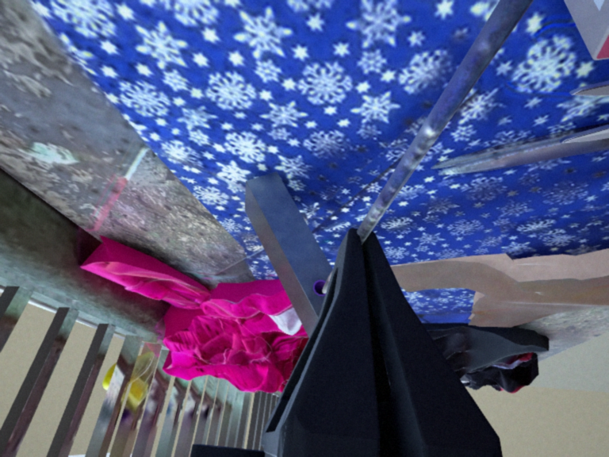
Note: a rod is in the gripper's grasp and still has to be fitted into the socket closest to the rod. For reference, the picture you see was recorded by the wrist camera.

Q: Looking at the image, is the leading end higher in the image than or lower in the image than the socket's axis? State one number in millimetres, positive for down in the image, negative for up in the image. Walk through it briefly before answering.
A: Leading end at (324, 291), socket at (321, 287)
Gap along the axis ≈ 14.4 mm
Pushed straight in, it lands at (318, 299)
Its miss has a component of 11.9 px down in the image
Scale that way ≈ 1.67 px/mm
Offset = 11.9 / 1.67 = 7.1 mm
So: 7.1
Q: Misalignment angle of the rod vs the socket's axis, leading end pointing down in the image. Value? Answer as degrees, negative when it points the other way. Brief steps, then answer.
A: Leading end at (324, 291)
50 mm back along its center line: (349, 252)
If it were straight, that would be at (349, 252)
The difference has a component of 0.3 px up in the image
At about 2.21 px/mm, that's 0.3 / 2.21 = 0.1 mm
Its tail end leans asin(0.1 / 50) = 0° that way
So: 0
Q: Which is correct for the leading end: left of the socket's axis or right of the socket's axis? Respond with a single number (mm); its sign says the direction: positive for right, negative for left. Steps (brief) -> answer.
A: Leading end at (324, 291), socket at (321, 287)
Gap along the axis ≈ 14.4 mm
Pushed straight in, it lands at (318, 299)
Its miss has a component of 2.9 px left
Scale that way ≈ 1.7 px/mm
Offset = 2.9 / 1.7 = 1.7 mm
So: -1.7
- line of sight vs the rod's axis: 22°
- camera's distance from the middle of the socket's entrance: 20.7 cm
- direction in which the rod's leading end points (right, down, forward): [-0.16, 0.48, 0.86]
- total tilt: 0°
